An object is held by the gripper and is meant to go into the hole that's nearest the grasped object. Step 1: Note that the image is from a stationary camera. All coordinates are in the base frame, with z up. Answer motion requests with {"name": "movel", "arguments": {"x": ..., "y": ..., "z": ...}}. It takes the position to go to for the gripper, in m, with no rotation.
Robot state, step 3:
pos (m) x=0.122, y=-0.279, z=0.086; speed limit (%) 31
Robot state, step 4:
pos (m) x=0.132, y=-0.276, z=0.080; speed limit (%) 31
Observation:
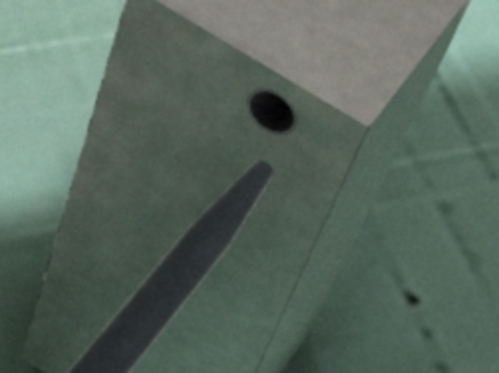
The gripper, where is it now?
x=0.132, y=-0.276, z=0.080

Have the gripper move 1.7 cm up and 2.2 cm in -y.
{"name": "movel", "arguments": {"x": 0.132, "y": -0.298, "z": 0.097}}

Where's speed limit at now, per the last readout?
31%
